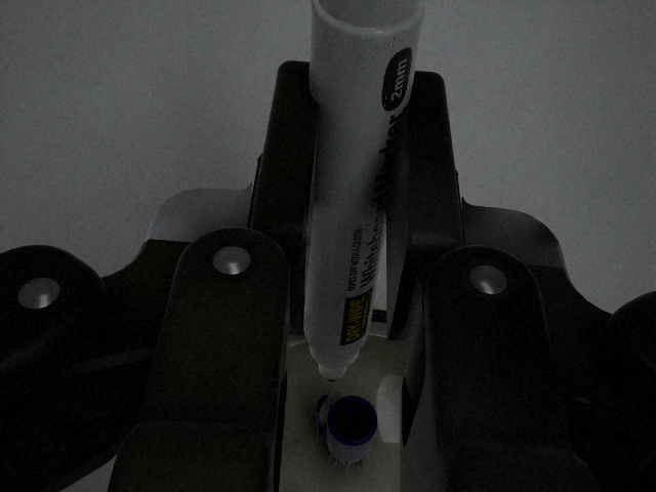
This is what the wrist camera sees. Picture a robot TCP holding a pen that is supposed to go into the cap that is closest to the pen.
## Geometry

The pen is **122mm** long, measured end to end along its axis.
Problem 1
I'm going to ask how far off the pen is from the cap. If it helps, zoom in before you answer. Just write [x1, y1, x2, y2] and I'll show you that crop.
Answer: [280, 340, 420, 480]
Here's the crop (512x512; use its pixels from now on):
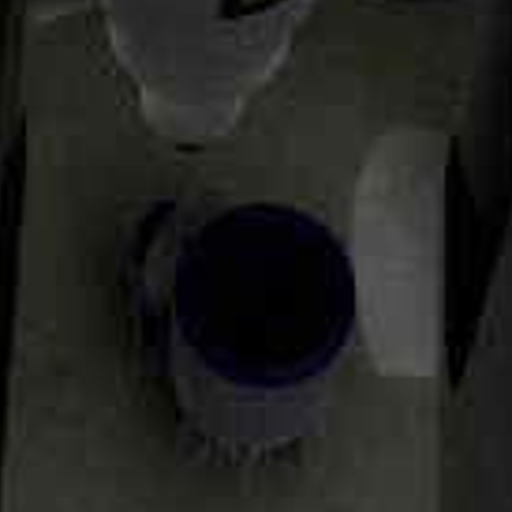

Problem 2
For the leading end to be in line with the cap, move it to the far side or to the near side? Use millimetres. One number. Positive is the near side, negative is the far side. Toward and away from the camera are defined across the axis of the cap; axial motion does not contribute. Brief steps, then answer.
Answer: Leading end at (188, 142), cap at (265, 292)
Gap along the axis ≈ 33.5 mm
Pushed straight in, it lands at (178, 280)
Its miss has a component of 0.3 px to the far side
Scale that way ≈ 11.72 px/mm
Offset = 0.3 / 11.72 = 0.0 mm
Answer: 0.0

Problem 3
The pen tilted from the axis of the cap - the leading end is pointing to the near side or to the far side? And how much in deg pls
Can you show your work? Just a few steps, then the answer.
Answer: If it were straight, the pen would be seen about 20° from end-on
It's seen about 24° from end-on
Its back end leans 24 - 20 = 4° to the far side, so its leading end points to the near side
Answer: Near side, 4 deg

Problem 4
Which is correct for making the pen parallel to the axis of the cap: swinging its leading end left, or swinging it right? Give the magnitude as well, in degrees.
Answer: 0 deg

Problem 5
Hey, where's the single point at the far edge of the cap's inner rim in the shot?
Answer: (273, 216)

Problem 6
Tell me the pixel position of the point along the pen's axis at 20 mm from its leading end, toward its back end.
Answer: (200, 15)

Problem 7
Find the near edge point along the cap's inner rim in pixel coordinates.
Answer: (256, 371)

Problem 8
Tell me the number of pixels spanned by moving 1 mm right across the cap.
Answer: 11.8

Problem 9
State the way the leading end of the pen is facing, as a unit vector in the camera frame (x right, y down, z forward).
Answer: [-0.04, 0.58, 0.81]

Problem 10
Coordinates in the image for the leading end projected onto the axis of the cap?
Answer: (288, 156)

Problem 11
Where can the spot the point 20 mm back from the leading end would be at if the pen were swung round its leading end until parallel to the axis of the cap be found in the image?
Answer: (195, 36)
